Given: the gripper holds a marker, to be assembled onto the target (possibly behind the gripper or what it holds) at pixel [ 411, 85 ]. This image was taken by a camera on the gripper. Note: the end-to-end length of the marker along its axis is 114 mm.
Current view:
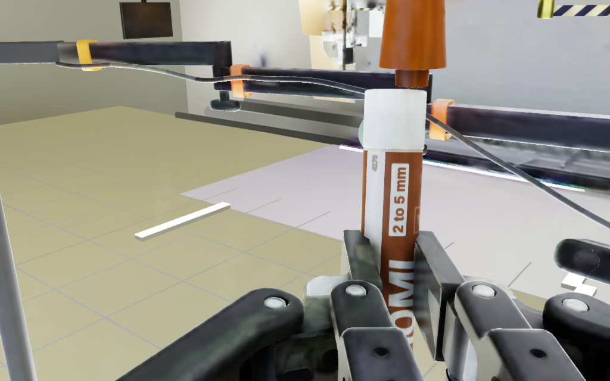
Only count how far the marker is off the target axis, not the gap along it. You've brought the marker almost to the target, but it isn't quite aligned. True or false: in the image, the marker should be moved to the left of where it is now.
False

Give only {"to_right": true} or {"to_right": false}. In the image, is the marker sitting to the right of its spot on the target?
{"to_right": false}

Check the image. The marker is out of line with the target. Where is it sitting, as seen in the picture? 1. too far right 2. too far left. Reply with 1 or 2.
2

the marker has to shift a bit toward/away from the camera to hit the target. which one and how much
toward, 3.6 mm

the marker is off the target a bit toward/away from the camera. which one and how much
away, 3.6 mm

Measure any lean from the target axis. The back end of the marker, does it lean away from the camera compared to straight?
No

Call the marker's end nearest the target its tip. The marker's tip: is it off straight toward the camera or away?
Away, by 12.2°.

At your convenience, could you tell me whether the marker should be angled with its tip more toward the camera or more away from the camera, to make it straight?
Toward
